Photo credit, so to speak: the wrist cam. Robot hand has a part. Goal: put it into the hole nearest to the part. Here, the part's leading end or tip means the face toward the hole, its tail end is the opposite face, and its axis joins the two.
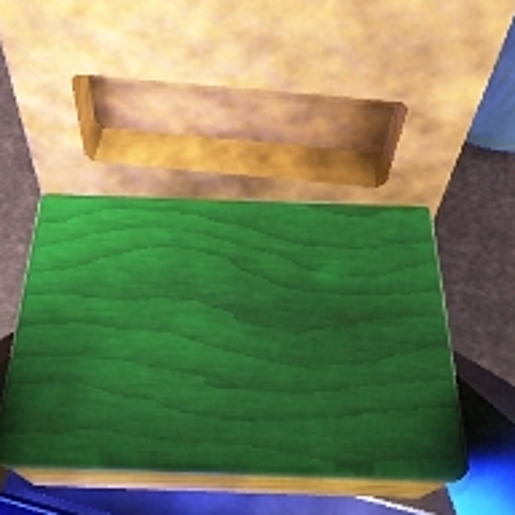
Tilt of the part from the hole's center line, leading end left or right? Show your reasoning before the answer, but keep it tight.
Leading end at [233, 227]
30 mm back along its center line: [230, 382]
If it were straight, that would be at [216, 370]
The difference has a component of 15.3 px right
At about 5.79 px/mm, that's 15.3 / 5.79 = 2.6 mm
Its tail end leans asin(2.6 / 30) = 5° that way, so its leading end points left
=> Left
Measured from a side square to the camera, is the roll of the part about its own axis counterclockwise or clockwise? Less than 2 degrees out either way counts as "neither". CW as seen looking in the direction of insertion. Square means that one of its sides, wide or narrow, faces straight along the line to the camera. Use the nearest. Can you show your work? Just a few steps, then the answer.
Across its leading end, its midline runs from [52, 221] to [414, 233]
Square to the camera, that would run from [53, 223] to [415, 231]
So it's rolled about 1° clockwise
=> neither
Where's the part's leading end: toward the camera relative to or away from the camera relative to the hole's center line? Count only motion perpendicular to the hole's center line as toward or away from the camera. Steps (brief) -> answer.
Leading end at [233, 227], hole at [235, 133]
Gap along the axis ≈ 29.6 mm
Pushed straight in, it lands at [245, 121]
Its miss has a component of 13.6 px toward the camera
Scale that way ≈ 3.03 px/mm
Offset = 13.6 / 3.03 = 4.5 mm
=> Toward
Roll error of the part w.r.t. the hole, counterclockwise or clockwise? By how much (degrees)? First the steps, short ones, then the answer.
Across its leading end, its midline runs from [52, 221] to [414, 233]
Matched to the hole, that would run from [52, 222] to [415, 232]
So it's rolled about 0°
=> 0 degrees
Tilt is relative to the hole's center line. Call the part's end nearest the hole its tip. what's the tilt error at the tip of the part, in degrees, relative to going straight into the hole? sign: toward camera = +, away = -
+10°
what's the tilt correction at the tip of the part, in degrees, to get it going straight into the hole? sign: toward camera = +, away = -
-10°
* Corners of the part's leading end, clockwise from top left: [39, 189], [432, 201], [399, 260], [63, 249]
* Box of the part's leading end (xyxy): [39, 189, 432, 260]
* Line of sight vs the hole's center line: 47 degrees
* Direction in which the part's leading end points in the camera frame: [0.03, -0.84, 0.54]
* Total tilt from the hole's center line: 11 degrees
